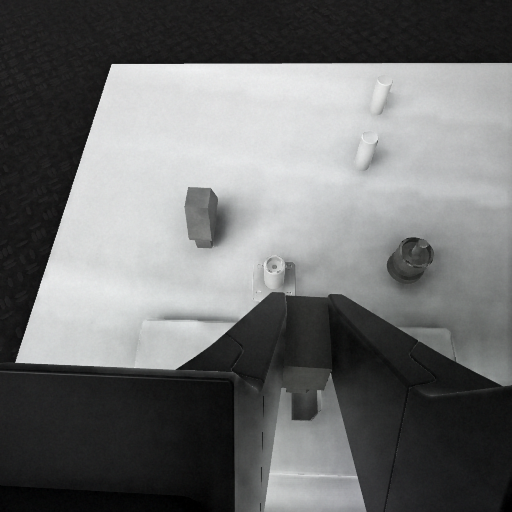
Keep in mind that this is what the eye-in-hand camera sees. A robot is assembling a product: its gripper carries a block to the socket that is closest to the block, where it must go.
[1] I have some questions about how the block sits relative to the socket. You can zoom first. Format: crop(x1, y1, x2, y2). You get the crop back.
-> crop(220, 300, 360, 440)
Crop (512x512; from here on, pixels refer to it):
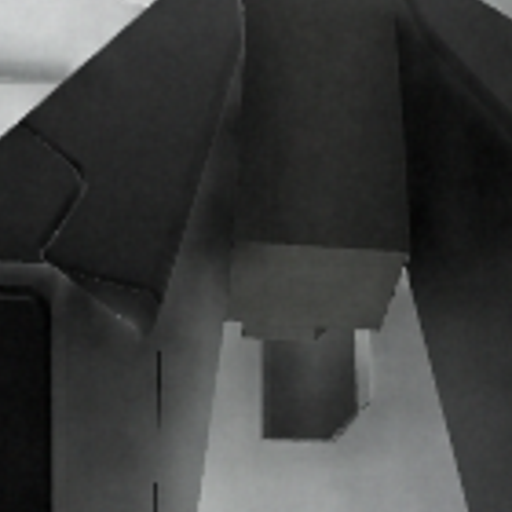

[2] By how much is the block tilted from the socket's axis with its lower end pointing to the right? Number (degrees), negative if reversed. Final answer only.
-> -1

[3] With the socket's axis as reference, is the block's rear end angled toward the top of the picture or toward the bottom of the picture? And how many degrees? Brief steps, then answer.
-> Lower end at [290, 246]
20 mm back along its center line: [311, 146]
If it were straight, that would be at [309, 196]
The difference has a component of 51.3 px toward the top of the picture
At about 13.26 px/mm, that's 51.3 / 13.26 = 3.9 mm
Its rear end leans asin(3.9 / 20) = 11° that way, so its lower end points toward the bottom of the picture
=> 11° up

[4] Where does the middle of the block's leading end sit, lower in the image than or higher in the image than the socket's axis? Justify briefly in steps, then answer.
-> Lower end at [290, 246], socket at [314, 335]
Gap along the axis ≈ 14.9 mm
Pushed straight in, it lands at [279, 275]
Its miss has a component of 60.1 px toward the top of the picture
Scale that way ≈ 10.84 px/mm
Offset = 60.1 / 10.84 = 5.5 mm
=> Higher

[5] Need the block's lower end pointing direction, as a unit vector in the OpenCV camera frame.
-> [0.01, 0.62, 0.79]

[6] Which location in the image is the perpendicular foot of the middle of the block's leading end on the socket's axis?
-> [329, 312]
